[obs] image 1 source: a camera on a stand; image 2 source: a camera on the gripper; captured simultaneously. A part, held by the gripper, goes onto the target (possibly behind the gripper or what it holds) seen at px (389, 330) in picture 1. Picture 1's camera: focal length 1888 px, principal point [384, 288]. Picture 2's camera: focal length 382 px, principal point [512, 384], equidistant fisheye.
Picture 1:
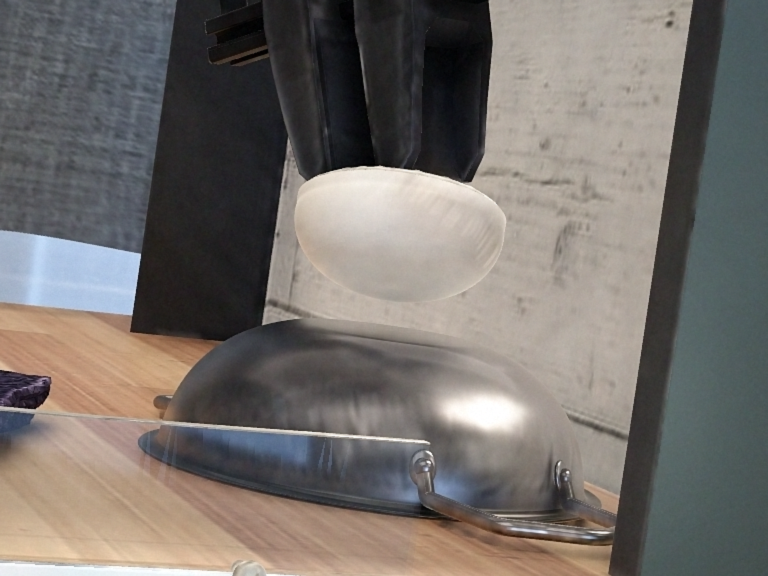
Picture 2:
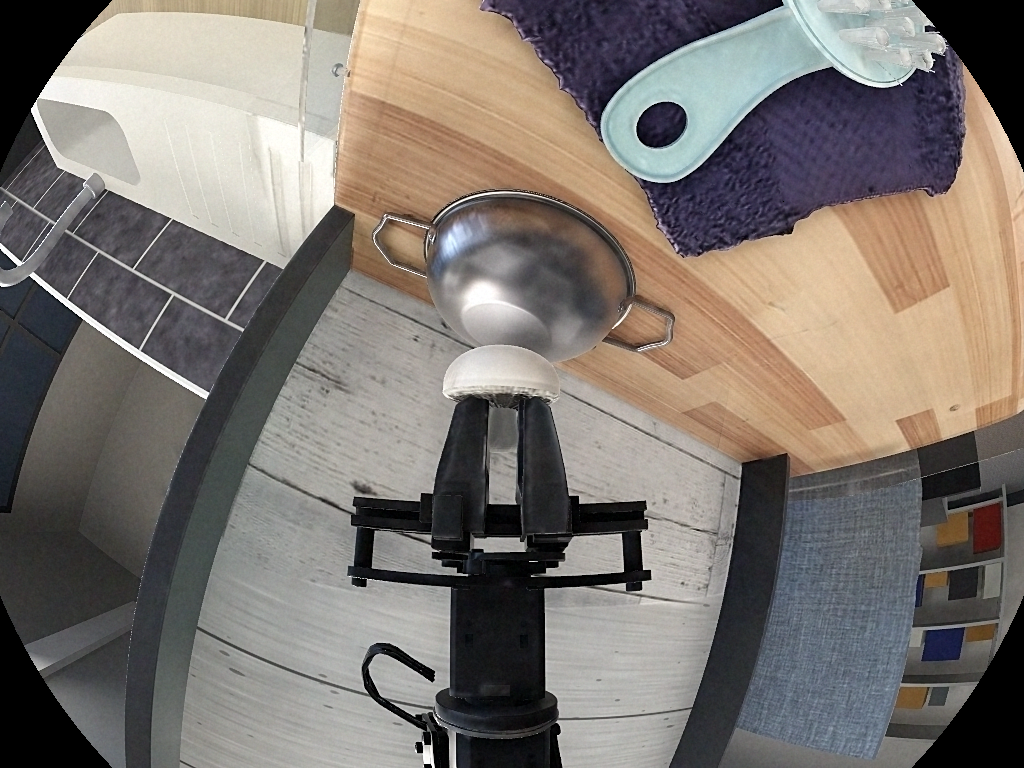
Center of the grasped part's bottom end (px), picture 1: [388, 290]
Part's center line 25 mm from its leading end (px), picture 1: [405, 180]
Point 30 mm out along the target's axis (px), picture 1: [409, 189]
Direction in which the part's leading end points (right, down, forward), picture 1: [-0.15, 0.95, -0.28]
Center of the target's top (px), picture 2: [505, 332]
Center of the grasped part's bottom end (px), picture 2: [504, 350]
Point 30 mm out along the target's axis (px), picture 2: [482, 398]
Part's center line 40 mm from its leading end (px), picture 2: [498, 452]
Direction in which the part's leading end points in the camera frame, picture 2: [0.05, -0.98, 0.19]
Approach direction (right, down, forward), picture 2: [0.28, -0.87, 0.41]
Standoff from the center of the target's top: 8.2 mm
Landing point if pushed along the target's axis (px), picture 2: [510, 333]
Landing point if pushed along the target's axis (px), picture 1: [383, 329]

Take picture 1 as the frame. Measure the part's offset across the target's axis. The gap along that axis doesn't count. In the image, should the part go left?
No

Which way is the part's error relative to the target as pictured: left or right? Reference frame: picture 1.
Left

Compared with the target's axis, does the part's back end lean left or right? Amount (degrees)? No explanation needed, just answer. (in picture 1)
Right, 1°

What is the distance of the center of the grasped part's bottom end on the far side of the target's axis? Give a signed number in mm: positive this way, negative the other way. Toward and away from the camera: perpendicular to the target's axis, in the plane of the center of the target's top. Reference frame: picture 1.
1.2

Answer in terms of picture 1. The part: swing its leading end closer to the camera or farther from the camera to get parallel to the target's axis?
Farther

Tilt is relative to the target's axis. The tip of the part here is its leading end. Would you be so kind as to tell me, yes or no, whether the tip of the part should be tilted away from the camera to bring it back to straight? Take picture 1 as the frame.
Yes

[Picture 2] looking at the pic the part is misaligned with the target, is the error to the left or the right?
to the right
